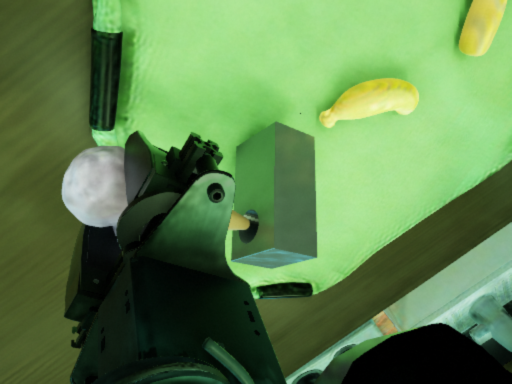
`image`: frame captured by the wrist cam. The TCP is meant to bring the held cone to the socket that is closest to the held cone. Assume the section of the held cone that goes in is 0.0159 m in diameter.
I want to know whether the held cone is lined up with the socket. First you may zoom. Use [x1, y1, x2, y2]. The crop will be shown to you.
[210, 150, 310, 250]
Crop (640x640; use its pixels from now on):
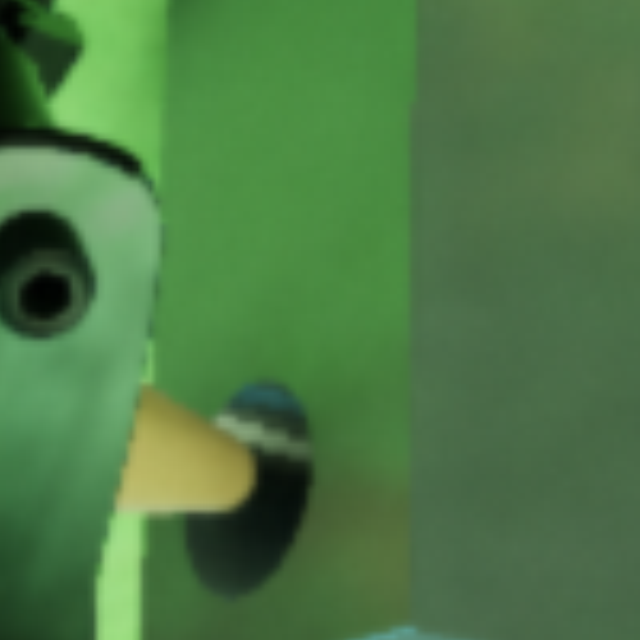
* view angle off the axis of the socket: 57.0°
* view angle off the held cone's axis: 54.5°
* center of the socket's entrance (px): (246, 488)
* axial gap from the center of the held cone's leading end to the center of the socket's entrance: 2.5 mm
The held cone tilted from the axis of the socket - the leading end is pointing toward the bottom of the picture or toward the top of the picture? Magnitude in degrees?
1.3° down
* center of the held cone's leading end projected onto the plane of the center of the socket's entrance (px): (271, 485)
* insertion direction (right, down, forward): [0.81, 0.23, 0.54]
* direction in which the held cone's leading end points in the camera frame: [0.78, 0.25, 0.58]
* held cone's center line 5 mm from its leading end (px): (197, 466)
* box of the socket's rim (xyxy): [184, 380, 312, 598]
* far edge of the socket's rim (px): (189, 474)
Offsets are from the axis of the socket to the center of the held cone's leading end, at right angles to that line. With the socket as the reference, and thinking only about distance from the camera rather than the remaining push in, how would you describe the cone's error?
Closer to the camera than the target
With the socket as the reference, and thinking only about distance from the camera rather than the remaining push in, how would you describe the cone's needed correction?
Further from the camera
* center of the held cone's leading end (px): (246, 479)
